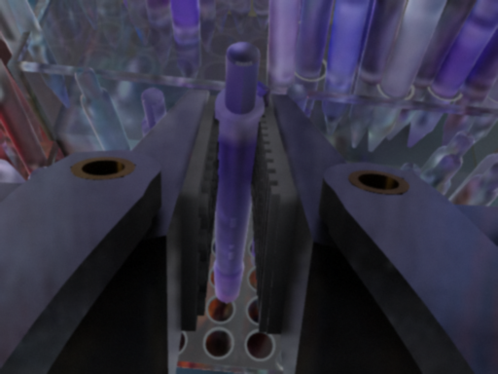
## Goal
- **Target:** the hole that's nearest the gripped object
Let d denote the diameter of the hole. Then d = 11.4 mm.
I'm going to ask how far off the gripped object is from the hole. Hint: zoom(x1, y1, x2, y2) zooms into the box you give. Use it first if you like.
zoom(180, 240, 280, 340)
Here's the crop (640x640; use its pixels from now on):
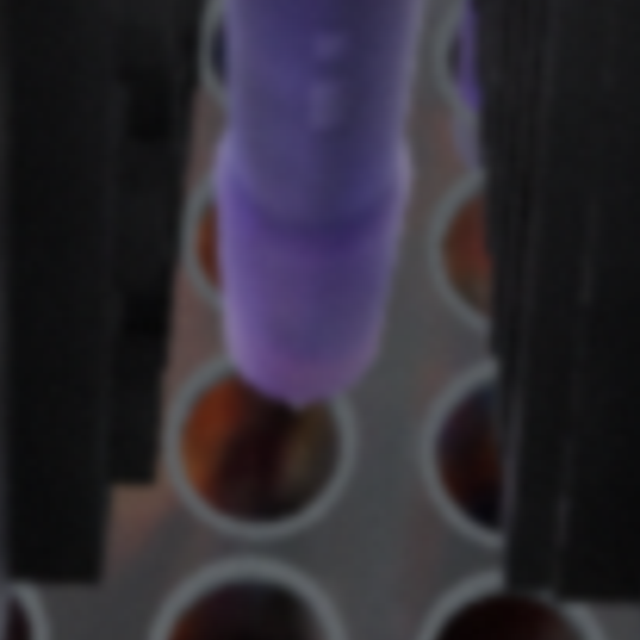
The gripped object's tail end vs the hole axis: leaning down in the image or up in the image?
up
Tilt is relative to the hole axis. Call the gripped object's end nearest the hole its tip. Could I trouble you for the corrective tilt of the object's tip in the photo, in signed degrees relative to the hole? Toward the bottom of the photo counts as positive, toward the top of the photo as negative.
-2°
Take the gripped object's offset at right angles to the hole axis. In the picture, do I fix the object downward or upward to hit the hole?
Fix it downward in the picture.
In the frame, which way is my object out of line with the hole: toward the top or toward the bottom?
top
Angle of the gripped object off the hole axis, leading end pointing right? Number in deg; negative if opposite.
0
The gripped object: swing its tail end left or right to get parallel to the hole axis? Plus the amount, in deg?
0°
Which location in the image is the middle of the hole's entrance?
(260, 439)
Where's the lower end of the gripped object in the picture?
(298, 397)
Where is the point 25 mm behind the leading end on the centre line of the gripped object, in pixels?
(305, 280)
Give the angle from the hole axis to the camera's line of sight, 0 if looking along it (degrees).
14
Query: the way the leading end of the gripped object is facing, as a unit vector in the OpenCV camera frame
[-0.06, 0.52, 0.85]
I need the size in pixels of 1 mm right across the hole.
14.0
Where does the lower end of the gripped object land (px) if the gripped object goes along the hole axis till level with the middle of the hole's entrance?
(297, 408)
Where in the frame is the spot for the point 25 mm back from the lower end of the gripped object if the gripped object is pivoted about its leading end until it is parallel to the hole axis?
(303, 295)
